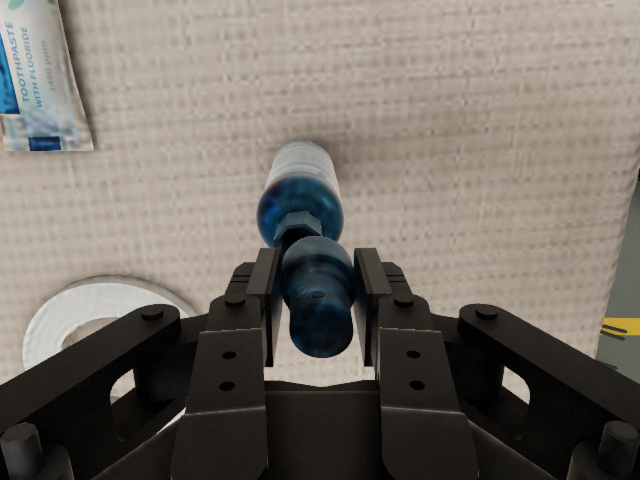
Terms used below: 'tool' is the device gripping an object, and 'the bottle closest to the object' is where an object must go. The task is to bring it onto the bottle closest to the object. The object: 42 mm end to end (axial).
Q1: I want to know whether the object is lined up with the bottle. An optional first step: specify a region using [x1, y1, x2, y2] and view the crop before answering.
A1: [200, 170, 390, 360]
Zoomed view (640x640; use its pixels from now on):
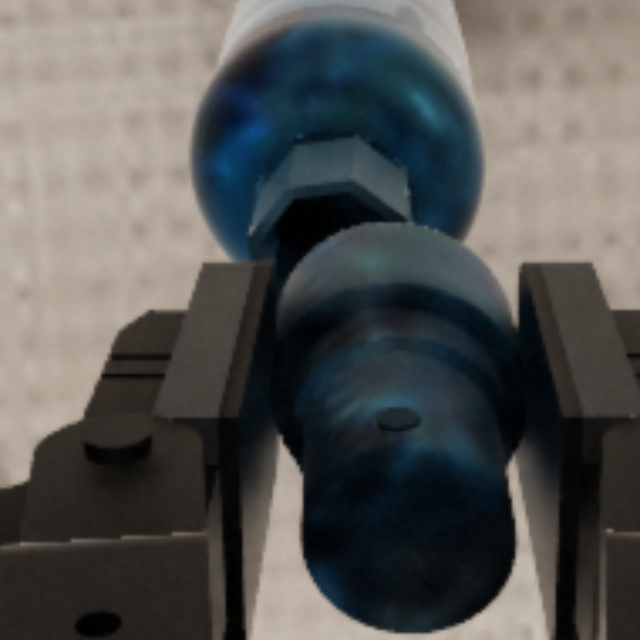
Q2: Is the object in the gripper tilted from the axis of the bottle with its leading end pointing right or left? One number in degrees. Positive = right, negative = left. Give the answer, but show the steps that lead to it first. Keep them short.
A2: Leading end at (395, 328)
30 mm back along its center line: (395, 470)
If it were straight, that would be at (398, 467)
The difference has a component of 2.9 px left
At about 11.61 px/mm, that's 2.9 / 11.61 = 0.2 mm
Its rear end leans asin(0.2 / 30) = 0° that way
So: 0
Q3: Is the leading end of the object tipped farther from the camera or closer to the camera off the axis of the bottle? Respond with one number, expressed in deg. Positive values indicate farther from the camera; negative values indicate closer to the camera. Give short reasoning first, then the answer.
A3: Leading end at (395, 328)
30 mm back along its center line: (395, 470)
If it were straight, that would be at (398, 467)
The difference has a component of 3.5 px farther from the camera
At about 10.34 px/mm, that's 3.5 / 10.34 = 0.3 mm
Its rear end leans asin(0.3 / 30) = 1° that way, so its leading end points closer to the camera
So: -1
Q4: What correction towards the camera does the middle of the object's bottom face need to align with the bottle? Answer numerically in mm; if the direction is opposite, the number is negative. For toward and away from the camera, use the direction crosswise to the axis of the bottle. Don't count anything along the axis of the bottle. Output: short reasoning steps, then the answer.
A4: Leading end at (395, 328), bottle at (331, 260)
Gap along the axis ≈ 14.1 mm
Pushed straight on, it lands at (394, 278)
Its miss has a component of 15.9 px farther from the camera
Scale that way ≈ 8.38 px/mm
Offset = 15.9 / 8.38 = 1.9 mm
So: 1.9
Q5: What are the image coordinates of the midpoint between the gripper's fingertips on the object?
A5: (398, 381)
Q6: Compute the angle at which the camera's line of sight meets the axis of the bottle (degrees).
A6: 21
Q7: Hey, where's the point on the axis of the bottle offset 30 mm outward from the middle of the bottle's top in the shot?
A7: (323, 375)
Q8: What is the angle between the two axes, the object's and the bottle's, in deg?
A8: 1
